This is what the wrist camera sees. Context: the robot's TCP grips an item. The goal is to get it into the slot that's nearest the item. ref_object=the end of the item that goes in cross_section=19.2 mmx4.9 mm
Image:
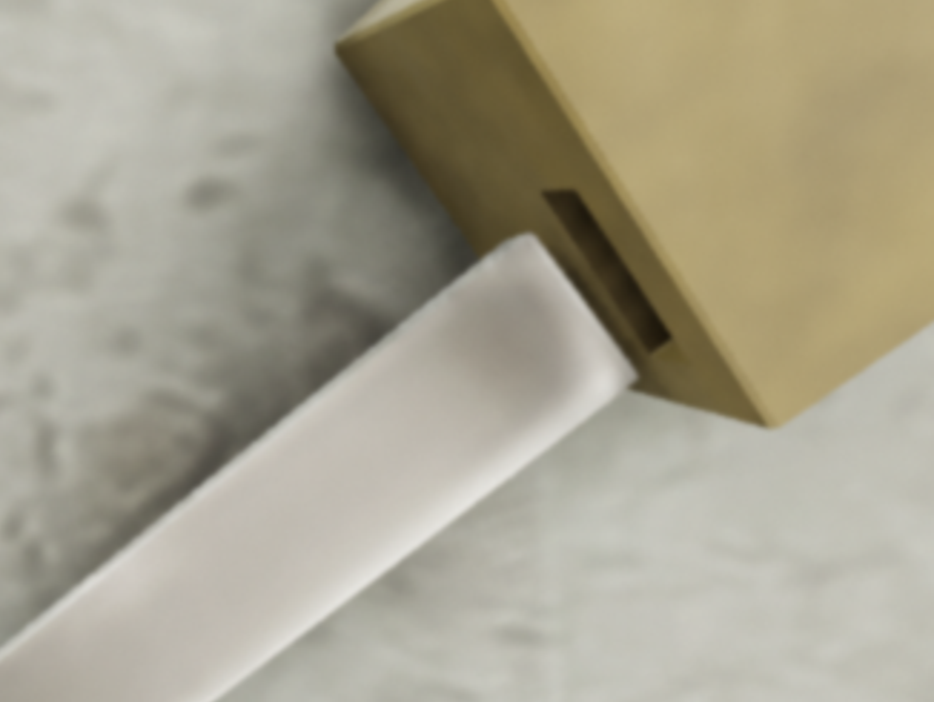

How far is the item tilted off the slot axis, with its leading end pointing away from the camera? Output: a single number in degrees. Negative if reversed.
+3
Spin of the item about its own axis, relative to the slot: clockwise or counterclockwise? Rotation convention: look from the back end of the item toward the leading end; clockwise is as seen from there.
counterclockwise
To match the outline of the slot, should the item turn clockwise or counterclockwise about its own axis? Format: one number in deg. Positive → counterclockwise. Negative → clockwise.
-8
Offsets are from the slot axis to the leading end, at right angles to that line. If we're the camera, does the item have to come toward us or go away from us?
toward us
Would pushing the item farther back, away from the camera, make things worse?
Yes
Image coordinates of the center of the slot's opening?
[615, 278]
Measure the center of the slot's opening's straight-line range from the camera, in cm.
12.2 cm
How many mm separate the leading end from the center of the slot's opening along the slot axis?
1.3 mm
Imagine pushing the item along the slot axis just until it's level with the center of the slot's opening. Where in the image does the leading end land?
[589, 295]
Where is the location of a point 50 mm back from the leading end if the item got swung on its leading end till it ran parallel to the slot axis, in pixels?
[182, 612]
